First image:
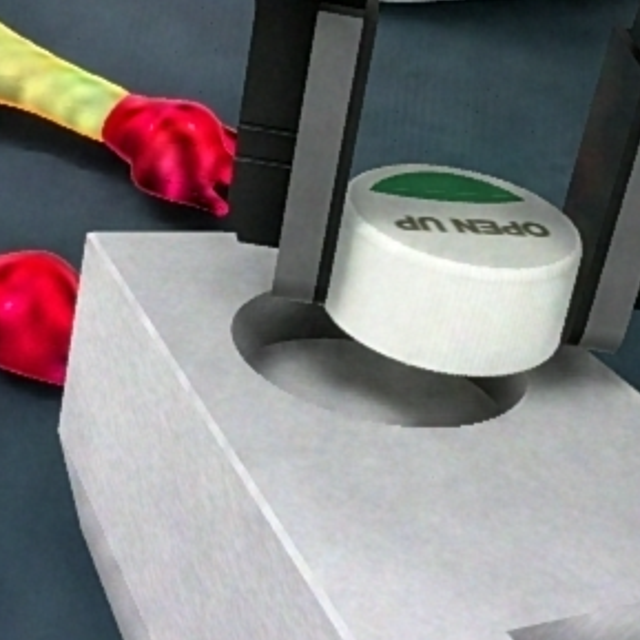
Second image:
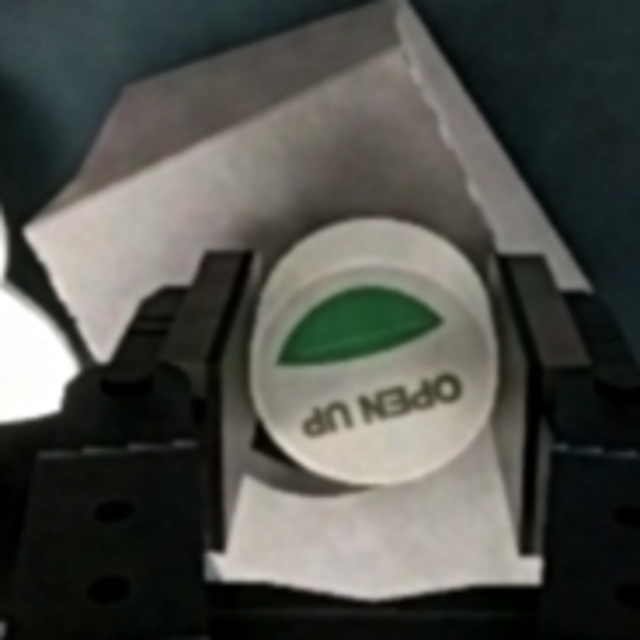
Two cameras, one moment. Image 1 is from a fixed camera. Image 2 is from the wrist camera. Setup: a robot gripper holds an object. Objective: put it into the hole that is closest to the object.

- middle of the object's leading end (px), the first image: (441, 309)
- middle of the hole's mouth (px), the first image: (381, 347)
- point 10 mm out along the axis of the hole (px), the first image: (398, 273)
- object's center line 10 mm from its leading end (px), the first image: (457, 240)
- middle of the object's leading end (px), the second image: (374, 329)
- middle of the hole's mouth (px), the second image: (321, 373)
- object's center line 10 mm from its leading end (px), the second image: (373, 362)
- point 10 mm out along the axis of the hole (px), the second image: (318, 403)
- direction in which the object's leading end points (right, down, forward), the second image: [0.00, -0.26, 0.96]
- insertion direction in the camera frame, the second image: [-0.01, -0.19, 0.98]
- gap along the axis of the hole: 3.1 mm
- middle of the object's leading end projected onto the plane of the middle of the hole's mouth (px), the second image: (373, 321)
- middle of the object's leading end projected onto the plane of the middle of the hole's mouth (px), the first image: (435, 330)

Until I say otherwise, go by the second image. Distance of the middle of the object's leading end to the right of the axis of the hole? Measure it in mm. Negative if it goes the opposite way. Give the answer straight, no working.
7.0

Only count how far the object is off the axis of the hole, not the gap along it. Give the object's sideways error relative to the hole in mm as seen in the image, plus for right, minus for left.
+7.0 mm

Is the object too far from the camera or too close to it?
Too close to the camera, by 7.8 mm.

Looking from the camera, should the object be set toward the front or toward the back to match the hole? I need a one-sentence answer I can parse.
It should be set toward the back.

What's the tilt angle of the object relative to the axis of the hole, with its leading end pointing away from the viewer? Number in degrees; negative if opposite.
-4.3

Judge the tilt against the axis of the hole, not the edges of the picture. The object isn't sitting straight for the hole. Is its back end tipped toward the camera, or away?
Away

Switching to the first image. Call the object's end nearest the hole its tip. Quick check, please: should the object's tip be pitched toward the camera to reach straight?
Yes

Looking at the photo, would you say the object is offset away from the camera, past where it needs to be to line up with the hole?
Yes

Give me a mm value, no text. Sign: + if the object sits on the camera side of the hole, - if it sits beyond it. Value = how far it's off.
-8.5
